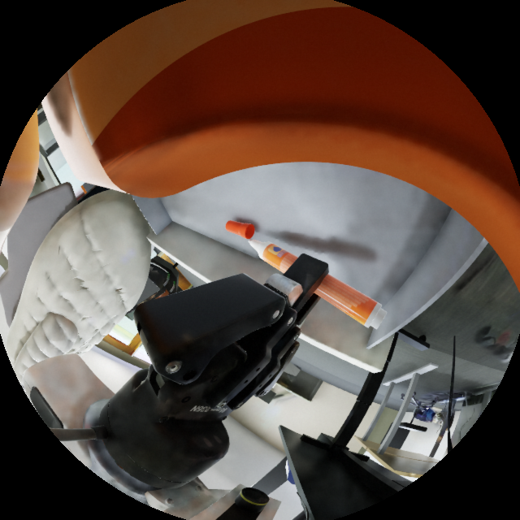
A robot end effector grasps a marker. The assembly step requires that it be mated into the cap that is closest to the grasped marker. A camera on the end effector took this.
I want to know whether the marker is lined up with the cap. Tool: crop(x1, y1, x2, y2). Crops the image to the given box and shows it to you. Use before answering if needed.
crop(220, 190, 320, 290)
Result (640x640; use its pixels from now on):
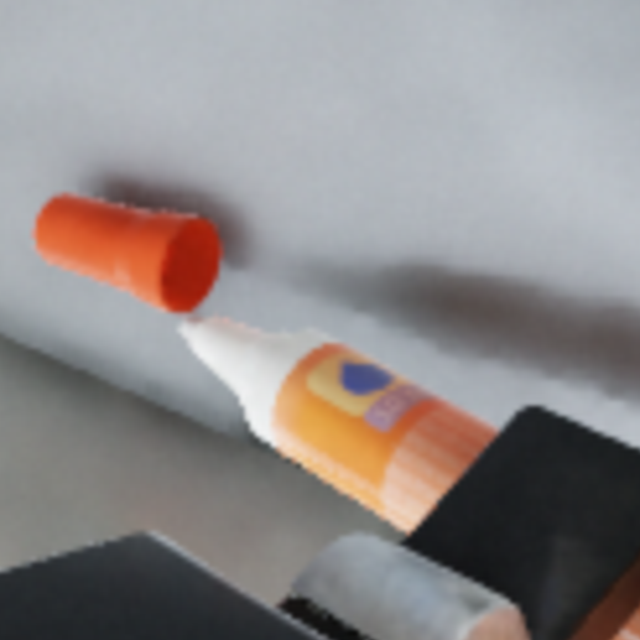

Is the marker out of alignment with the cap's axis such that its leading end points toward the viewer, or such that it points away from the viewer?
away

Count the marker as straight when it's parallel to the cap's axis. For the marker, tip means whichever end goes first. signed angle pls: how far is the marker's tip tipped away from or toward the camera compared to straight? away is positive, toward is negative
+12°

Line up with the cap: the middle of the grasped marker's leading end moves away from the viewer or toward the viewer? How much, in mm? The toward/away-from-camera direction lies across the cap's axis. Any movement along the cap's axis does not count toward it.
2.1 mm toward

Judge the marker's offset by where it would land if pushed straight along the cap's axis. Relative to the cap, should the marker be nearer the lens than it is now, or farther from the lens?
Nearer

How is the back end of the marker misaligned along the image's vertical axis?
Tilted down

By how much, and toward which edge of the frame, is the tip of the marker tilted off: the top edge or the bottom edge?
8° toward the top edge

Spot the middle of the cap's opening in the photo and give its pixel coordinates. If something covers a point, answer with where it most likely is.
[190, 266]

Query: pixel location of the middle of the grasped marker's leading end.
[186, 323]

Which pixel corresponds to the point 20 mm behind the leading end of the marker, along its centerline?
[275, 375]

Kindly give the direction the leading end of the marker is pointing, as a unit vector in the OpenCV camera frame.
[-0.63, -0.42, 0.65]

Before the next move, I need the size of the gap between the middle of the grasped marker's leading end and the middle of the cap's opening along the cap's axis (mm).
0.9

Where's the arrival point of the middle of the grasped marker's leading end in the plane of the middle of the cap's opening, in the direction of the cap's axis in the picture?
[181, 322]

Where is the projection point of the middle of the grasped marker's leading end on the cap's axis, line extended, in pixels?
[195, 267]
